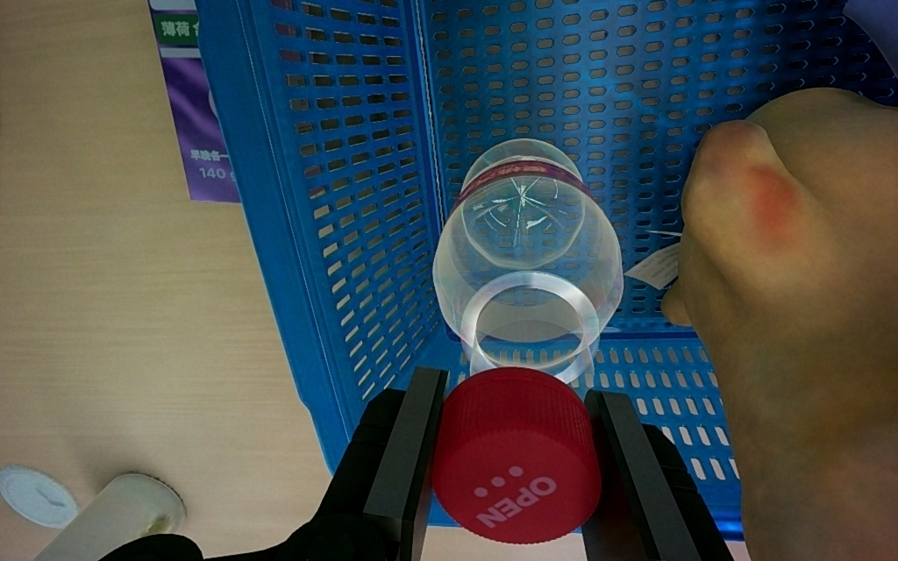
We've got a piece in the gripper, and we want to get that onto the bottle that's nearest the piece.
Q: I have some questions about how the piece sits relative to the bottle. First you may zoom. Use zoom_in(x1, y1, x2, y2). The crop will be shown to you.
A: zoom_in(390, 171, 780, 561)
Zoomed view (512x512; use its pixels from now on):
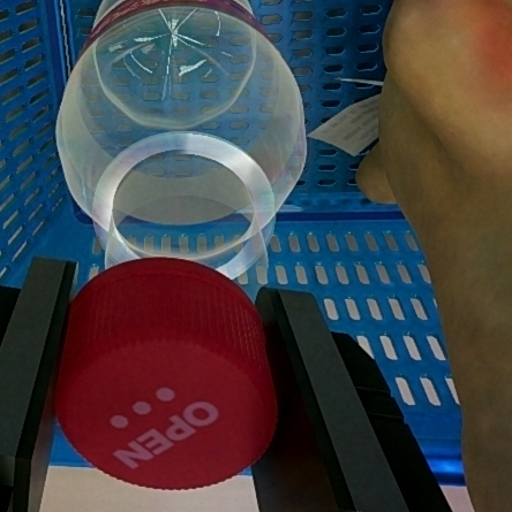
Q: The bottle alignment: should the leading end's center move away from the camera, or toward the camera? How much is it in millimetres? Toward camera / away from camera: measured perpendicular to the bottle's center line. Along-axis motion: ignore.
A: toward, 7 mm
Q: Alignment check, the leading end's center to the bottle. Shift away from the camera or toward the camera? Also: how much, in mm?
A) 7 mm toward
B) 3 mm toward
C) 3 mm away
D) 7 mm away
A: A
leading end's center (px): (162, 336)
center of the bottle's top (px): (182, 217)
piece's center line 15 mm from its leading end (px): (163, 421)
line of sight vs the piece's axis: 43°
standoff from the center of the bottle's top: 22 mm
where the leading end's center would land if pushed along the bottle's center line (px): (162, 251)
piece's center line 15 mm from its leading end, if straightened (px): (161, 419)
